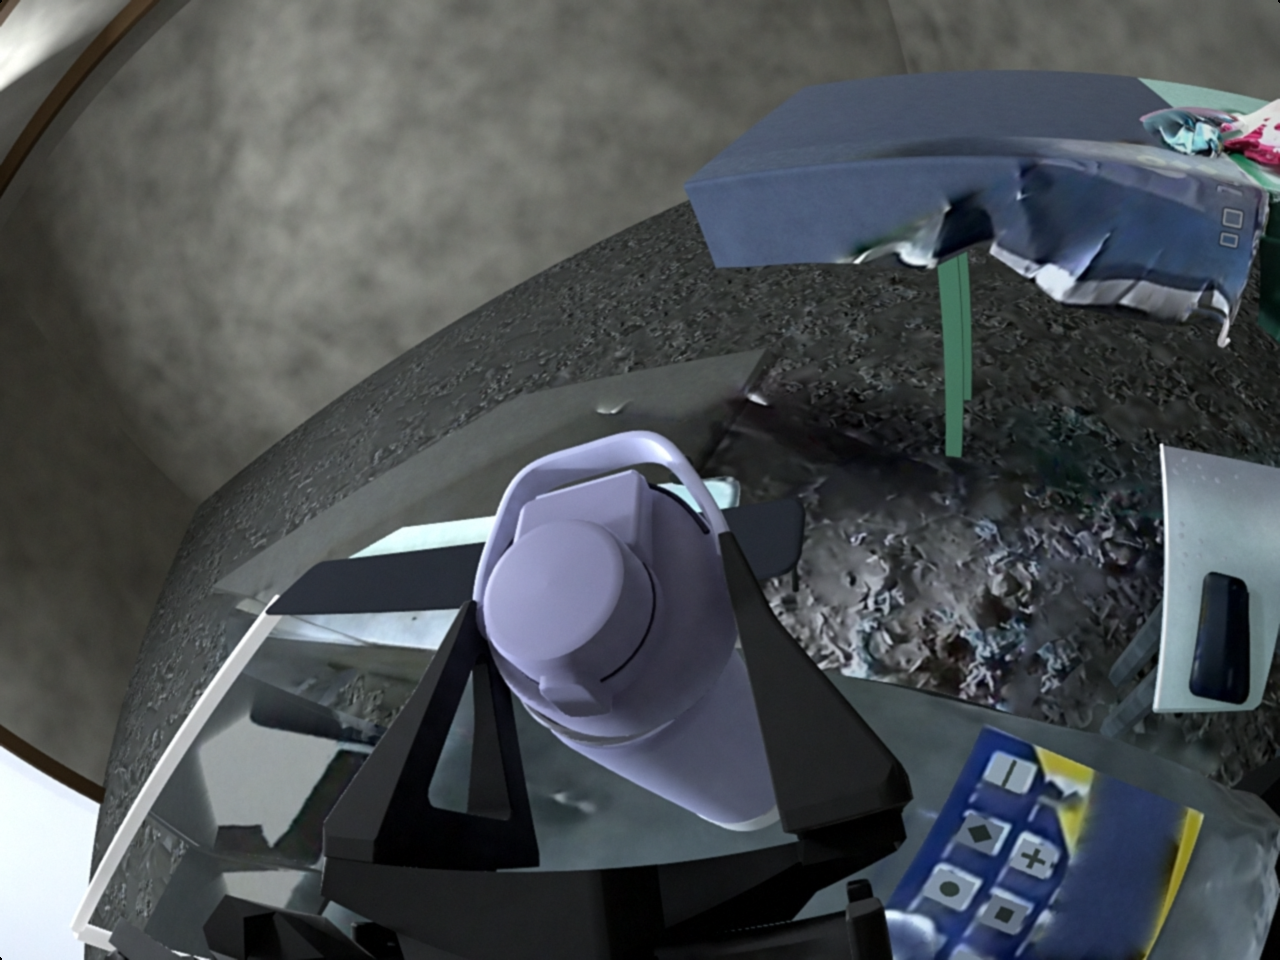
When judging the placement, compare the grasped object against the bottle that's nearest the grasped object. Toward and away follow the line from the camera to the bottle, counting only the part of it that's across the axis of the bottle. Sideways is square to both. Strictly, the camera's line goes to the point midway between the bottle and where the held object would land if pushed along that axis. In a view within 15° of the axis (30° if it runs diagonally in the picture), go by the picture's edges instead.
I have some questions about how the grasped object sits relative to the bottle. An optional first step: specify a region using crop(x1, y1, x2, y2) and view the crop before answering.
crop(440, 390, 920, 870)
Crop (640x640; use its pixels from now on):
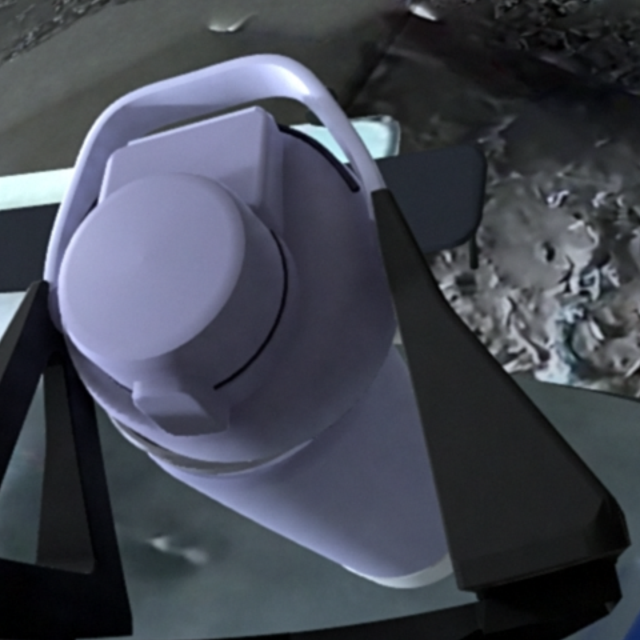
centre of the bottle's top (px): [212, 328]
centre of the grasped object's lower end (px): [243, 306]
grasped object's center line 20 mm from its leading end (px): [205, 266]
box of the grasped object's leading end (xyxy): [106, 172, 401, 462]
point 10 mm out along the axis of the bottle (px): [192, 308]
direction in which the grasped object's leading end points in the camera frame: [0.35, 0.59, 0.73]
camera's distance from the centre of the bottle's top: 17.0 cm
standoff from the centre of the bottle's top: 6 mm
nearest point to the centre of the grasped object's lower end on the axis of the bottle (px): [200, 316]
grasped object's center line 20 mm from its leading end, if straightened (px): [202, 259]
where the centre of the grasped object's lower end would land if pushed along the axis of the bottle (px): [254, 319]

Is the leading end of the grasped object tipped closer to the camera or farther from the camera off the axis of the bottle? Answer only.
farther

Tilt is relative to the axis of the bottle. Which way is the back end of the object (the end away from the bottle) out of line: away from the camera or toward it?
Toward it
